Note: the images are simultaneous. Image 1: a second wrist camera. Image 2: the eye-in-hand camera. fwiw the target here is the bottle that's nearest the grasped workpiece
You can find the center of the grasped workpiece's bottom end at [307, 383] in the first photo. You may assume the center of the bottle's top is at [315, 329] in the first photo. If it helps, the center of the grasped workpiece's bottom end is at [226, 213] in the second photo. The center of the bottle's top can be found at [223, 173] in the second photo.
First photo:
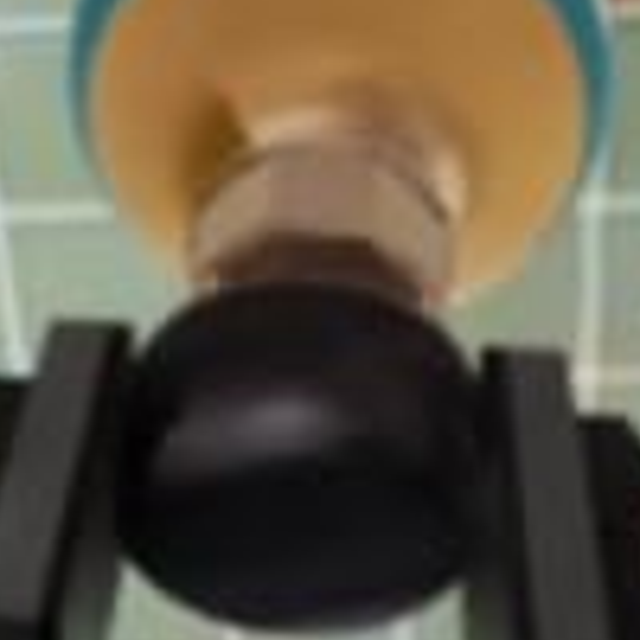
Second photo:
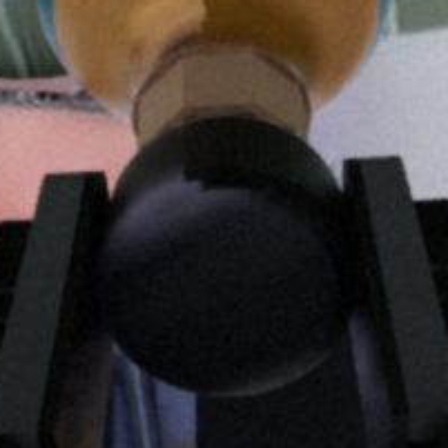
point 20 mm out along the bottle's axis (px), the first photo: [301, 469]
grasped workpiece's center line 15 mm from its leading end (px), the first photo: [295, 523]
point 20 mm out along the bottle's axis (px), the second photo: [227, 288]
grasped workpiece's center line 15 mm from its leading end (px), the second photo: [227, 283]
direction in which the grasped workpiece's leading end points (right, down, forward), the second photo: [-0.03, -0.32, 0.95]
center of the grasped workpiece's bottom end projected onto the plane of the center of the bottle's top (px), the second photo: [225, 172]
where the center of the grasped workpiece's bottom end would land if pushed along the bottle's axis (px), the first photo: [312, 331]

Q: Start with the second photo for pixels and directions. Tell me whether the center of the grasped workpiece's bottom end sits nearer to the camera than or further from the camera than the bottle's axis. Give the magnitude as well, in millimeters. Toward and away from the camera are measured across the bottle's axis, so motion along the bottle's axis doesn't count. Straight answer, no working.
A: nearer, 0.3 mm

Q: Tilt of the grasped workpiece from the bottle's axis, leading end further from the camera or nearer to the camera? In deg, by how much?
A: further, 13°

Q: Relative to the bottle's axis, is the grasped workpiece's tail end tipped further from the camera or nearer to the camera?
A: nearer

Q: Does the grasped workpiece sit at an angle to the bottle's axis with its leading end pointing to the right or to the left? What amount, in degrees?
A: right, 1°

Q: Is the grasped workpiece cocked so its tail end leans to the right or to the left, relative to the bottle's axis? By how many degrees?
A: left, 1°

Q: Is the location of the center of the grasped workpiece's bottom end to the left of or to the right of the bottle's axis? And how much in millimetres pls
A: right, 0.2 mm
